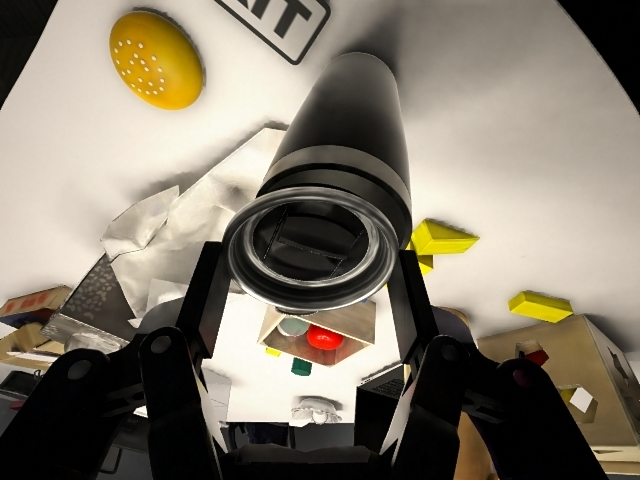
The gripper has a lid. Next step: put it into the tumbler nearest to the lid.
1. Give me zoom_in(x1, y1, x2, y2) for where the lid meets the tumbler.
zoom_in(170, 80, 510, 420)
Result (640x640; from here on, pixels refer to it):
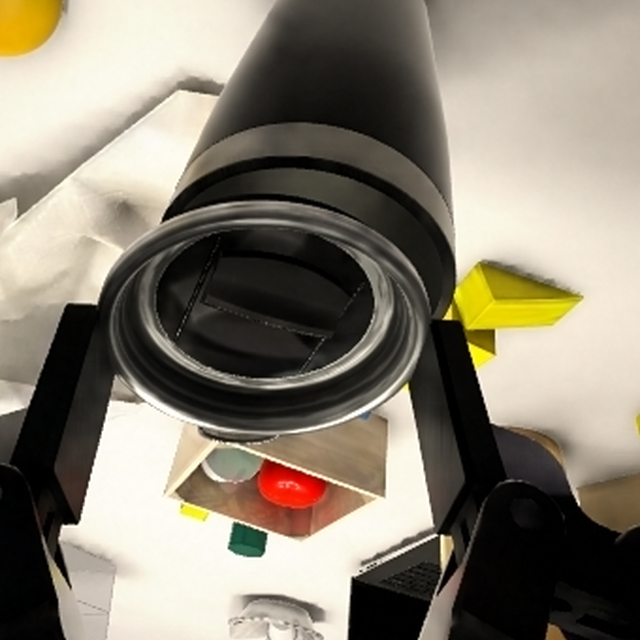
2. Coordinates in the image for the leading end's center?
(265, 307)
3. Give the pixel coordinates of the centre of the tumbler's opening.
(301, 282)
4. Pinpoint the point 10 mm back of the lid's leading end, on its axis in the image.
(264, 340)
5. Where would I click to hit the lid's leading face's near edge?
(284, 190)
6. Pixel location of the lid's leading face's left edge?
(122, 292)
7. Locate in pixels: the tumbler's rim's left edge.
(166, 254)
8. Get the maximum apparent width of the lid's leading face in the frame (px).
285
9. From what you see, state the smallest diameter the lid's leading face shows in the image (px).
201
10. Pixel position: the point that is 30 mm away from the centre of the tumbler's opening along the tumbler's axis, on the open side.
(281, 389)
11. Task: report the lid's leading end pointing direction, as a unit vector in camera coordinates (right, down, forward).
[0.00, -0.71, 0.71]
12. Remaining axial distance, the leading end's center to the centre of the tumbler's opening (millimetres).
9.3 mm
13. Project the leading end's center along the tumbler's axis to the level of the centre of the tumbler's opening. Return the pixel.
(272, 278)
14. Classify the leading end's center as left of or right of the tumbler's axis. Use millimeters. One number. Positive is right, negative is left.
-7.0
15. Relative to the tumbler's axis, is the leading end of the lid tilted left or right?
left
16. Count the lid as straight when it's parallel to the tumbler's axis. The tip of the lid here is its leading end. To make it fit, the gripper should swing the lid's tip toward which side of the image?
Right
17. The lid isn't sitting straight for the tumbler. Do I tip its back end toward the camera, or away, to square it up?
Away
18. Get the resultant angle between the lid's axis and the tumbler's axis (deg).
9.9
